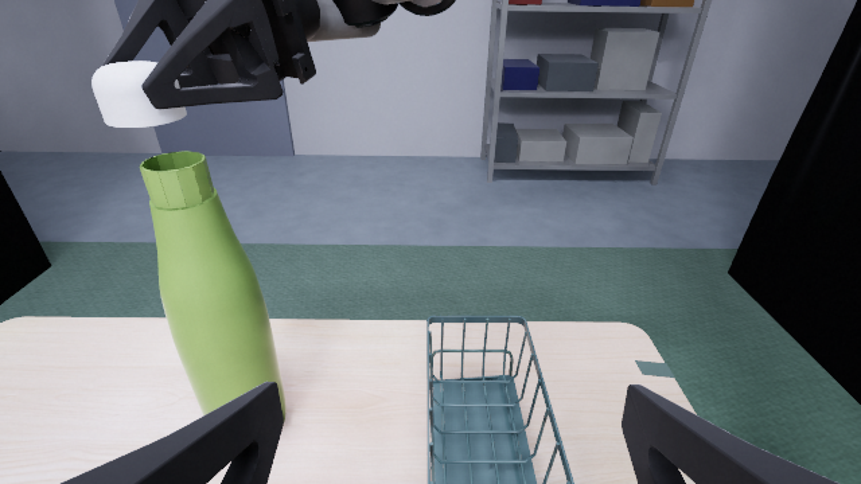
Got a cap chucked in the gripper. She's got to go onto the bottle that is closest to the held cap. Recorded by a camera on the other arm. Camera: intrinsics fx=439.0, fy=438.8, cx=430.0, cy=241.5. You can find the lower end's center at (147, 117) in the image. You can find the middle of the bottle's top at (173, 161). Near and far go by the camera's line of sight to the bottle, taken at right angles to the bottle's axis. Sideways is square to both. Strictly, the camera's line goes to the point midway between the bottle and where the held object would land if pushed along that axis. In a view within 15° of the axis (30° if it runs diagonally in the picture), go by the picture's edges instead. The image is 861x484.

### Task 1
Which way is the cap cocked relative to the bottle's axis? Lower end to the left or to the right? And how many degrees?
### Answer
0 deg
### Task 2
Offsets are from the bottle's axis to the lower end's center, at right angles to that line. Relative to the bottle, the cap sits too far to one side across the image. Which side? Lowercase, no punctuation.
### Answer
left
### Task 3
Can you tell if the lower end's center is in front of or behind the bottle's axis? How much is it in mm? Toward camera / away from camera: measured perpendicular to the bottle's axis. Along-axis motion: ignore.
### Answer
Hard to tell from this view: somewhere between 1.0 mm behind and 13.0 mm behind. I'd look again from closer, or from another side.
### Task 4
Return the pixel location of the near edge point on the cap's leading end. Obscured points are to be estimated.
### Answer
(149, 126)
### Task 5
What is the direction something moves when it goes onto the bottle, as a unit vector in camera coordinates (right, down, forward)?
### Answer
[-0.01, 0.86, 0.51]
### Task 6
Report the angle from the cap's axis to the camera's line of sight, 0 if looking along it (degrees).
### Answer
77
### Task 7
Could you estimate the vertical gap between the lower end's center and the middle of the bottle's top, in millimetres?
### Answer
27.1
